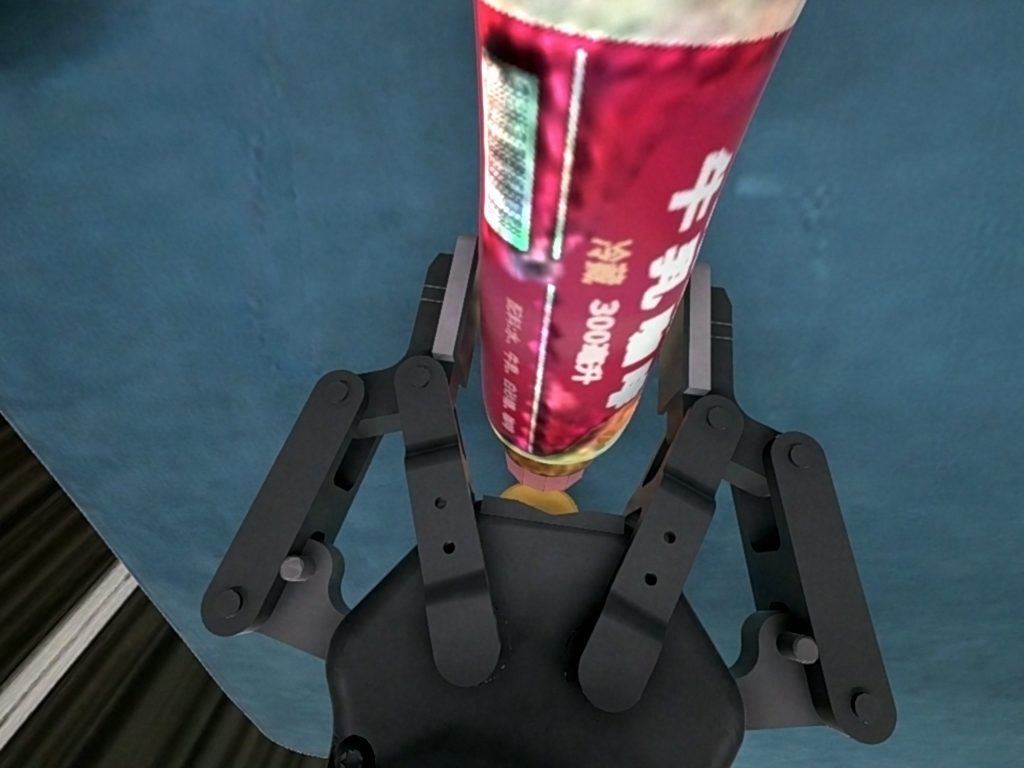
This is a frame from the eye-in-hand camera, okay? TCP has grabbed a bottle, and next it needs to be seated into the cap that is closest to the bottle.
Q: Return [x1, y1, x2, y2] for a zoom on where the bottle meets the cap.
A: [370, 180, 860, 670]
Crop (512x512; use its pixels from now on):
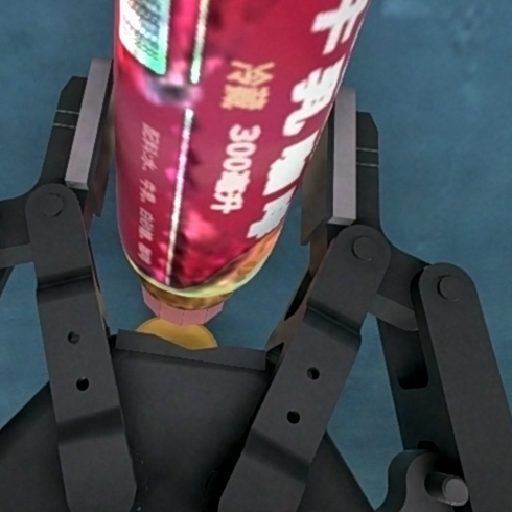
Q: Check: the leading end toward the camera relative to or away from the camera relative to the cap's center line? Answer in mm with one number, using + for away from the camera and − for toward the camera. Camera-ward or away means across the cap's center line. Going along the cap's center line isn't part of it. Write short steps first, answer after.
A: Leading end at (183, 287), cap at (174, 347)
Gap along the axis ≈ 37.5 mm
Pushed straight in, it lands at (174, 353)
Its miss has a component of 6.2 px toward the camera
Scale that way ≈ 1.83 px/mm
Offset = 6.2 / 1.83 = 3.4 mm
So: -3.4
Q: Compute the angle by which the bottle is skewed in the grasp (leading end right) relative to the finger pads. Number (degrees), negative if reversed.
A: 0
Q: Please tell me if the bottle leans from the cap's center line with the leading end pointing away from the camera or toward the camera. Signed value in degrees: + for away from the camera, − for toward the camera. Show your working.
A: If it were straight, the bottle would be seen about 48° from end-on
It's seen about 32° from end-on
Its tail end leans 48 - 32 = 16° toward the camera, so its leading end points away from the camera
So: 16
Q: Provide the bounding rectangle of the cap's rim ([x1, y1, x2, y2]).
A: [134, 317, 214, 380]
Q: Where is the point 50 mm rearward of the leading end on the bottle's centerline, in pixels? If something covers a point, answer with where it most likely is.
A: (199, 201)
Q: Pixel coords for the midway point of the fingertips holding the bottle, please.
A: (216, 100)
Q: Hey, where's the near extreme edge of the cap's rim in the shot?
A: (169, 379)
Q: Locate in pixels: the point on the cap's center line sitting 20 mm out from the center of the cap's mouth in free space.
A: (179, 314)
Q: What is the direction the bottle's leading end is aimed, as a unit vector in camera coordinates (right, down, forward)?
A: [-0.05, 0.64, 0.77]
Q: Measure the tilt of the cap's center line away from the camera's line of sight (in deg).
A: 41°
